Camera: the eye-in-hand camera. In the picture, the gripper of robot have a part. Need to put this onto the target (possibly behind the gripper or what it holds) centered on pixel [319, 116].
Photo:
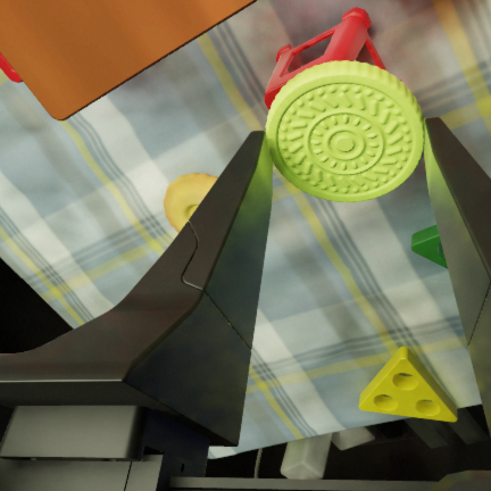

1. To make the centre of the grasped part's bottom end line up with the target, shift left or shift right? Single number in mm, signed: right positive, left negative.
-8.5

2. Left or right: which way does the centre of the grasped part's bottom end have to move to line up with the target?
left

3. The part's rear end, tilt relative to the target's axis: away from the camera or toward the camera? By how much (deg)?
away, 5 degrees

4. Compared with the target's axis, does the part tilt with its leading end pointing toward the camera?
yes

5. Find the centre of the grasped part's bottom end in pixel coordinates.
(345, 129)

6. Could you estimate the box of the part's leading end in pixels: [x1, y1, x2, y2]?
[269, 58, 423, 188]

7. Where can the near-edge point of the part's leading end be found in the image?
(376, 63)

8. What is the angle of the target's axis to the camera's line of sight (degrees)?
27 degrees

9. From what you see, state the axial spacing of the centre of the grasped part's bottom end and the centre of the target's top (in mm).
7.5 mm

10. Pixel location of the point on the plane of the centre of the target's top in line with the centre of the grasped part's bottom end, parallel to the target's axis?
(348, 119)
